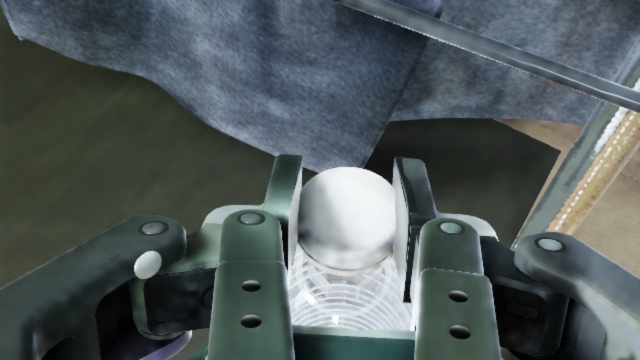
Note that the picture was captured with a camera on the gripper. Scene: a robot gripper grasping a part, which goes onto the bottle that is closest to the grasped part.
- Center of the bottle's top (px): (344, 254)
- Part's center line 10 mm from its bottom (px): (348, 209)
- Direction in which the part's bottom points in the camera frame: [0.00, 0.63, 0.77]
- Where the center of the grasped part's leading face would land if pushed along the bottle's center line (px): (345, 254)
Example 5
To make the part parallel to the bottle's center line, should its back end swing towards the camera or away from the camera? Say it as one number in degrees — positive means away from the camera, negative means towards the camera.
-9
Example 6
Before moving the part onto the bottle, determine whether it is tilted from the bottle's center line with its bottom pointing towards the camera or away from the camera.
Towards
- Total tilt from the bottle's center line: 9 degrees
